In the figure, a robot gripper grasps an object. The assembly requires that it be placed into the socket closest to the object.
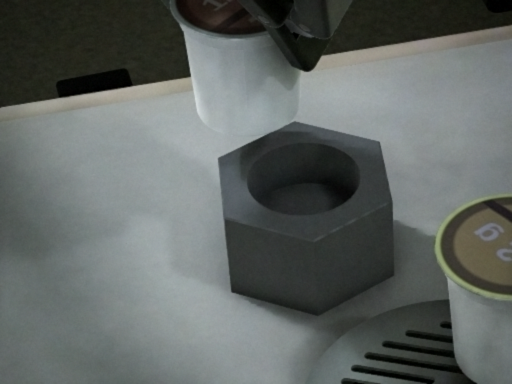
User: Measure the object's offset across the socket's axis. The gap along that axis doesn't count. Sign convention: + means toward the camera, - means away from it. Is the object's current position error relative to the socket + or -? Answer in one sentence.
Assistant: The error is -.

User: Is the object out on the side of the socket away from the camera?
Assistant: Yes

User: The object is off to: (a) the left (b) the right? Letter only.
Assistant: a

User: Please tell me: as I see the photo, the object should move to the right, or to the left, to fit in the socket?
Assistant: To the right
